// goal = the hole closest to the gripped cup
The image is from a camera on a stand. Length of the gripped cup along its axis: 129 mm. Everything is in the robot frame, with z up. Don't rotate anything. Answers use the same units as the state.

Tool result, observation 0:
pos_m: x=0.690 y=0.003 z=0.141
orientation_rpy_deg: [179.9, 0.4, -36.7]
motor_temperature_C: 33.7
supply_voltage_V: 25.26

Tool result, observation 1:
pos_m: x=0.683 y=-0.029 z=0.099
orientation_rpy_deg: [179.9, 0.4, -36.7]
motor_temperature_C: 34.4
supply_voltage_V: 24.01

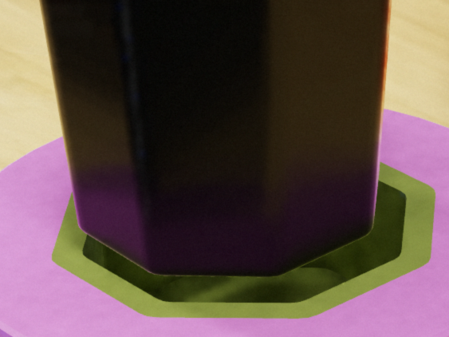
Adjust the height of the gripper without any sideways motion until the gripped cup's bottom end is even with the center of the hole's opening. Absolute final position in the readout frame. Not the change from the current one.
x=0.683 y=-0.029 z=0.094
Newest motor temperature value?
34.4 C
